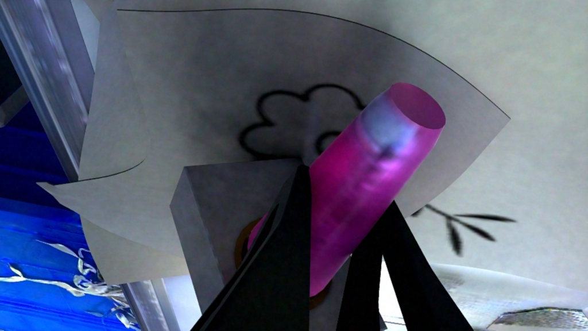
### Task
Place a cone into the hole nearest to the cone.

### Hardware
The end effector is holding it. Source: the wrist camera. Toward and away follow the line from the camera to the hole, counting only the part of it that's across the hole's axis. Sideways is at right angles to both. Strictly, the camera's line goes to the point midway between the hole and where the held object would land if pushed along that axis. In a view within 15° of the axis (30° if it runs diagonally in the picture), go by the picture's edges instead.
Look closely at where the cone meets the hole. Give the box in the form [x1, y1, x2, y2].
[150, 1, 480, 331]
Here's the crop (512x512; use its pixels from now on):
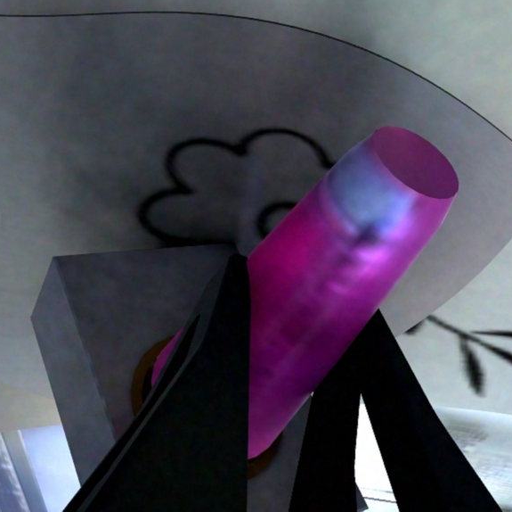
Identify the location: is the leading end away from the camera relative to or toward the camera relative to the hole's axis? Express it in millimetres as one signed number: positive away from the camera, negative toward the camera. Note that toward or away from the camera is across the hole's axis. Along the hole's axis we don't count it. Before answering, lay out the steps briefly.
Leading end at [219, 392], hole at [209, 403]
Gap along the axis ≈ 10.1 mm
Pushed straight in, it lands at [204, 410]
Its miss has a component of 8.8 px toward the camera
Scale that way ≈ 3.07 px/mm
Offset = 8.8 / 3.07 = 2.9 mm
Answer: -2.9
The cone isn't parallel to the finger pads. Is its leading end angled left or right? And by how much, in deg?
right, 2°
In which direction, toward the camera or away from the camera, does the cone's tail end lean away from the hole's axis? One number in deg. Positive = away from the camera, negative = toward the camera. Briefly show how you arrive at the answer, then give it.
If it were straight, the cone would be seen about 37° from end-on
It's seen about 37° from end-on
Its tail end leans 37 - 37 = 0°
Answer: 0
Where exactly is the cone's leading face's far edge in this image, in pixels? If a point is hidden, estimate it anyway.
[253, 351]
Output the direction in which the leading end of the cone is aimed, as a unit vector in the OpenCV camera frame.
[-0.40, 0.61, 0.69]
